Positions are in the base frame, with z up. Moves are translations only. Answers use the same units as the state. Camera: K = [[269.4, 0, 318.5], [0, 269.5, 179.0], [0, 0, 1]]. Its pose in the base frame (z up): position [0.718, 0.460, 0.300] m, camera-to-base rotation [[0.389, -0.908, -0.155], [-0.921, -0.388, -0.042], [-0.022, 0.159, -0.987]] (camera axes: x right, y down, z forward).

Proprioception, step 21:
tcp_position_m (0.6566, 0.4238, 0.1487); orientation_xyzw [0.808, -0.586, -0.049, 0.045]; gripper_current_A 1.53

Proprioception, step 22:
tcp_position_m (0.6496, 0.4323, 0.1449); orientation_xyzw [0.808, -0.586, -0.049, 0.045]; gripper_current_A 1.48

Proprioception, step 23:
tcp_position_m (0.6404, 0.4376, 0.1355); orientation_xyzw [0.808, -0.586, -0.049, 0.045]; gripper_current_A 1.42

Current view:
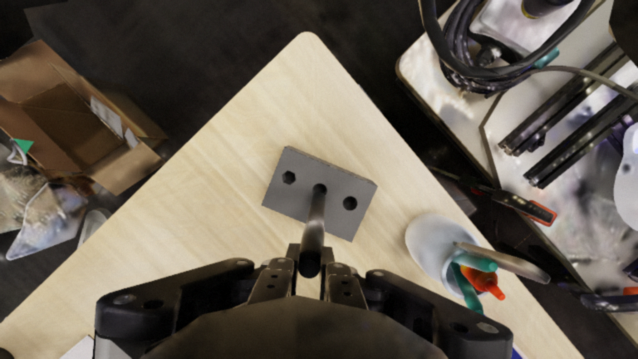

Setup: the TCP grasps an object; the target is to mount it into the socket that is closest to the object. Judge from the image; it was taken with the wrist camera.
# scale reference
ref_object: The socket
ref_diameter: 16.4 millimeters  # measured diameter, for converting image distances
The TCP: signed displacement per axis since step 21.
(-0.0162, 0.0138, -0.0132)

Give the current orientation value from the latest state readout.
[0.808, -0.586, -0.049, 0.045]
